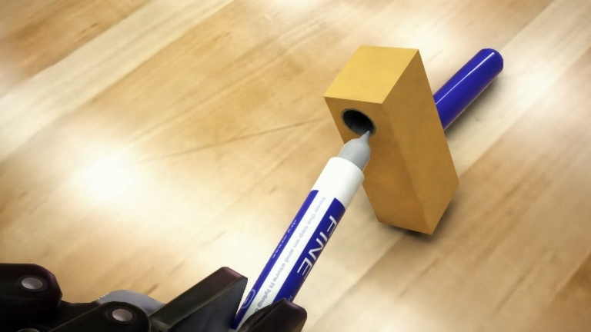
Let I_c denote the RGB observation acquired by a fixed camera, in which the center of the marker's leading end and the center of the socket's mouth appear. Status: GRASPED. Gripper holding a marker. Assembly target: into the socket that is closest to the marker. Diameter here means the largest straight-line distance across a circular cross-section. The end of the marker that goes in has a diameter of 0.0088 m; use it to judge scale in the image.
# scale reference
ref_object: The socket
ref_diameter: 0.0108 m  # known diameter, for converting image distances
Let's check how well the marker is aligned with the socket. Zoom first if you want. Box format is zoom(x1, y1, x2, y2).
zoom(290, 70, 450, 230)
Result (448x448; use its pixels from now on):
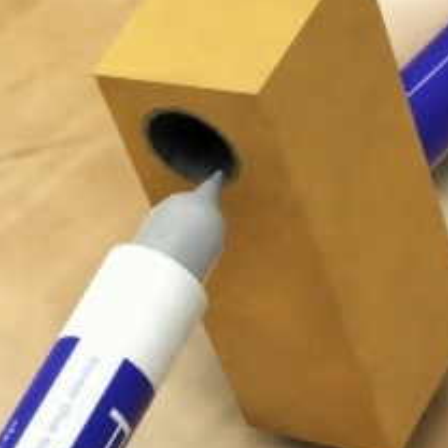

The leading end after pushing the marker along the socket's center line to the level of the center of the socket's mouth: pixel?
(227, 162)

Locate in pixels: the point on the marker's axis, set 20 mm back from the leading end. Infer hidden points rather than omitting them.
(135, 317)

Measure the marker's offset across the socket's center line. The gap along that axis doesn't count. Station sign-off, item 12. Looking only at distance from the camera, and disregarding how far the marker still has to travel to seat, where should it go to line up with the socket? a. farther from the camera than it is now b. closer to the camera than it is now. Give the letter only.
a

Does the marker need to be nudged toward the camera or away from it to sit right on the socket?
Away from it

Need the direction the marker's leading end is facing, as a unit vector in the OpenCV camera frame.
[0.49, -0.77, 0.40]

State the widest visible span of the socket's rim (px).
97 px

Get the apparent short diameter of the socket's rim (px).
55 px

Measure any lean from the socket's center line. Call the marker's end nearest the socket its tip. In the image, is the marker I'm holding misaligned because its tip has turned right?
No

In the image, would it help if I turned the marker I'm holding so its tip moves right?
Yes

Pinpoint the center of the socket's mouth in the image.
(190, 148)

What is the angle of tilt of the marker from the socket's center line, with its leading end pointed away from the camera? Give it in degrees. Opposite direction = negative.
-5

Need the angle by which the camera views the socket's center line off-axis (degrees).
56 degrees

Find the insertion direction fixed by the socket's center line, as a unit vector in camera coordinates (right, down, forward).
[0.51, -0.71, 0.48]

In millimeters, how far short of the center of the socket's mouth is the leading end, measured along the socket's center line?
2 mm

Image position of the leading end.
(220, 173)
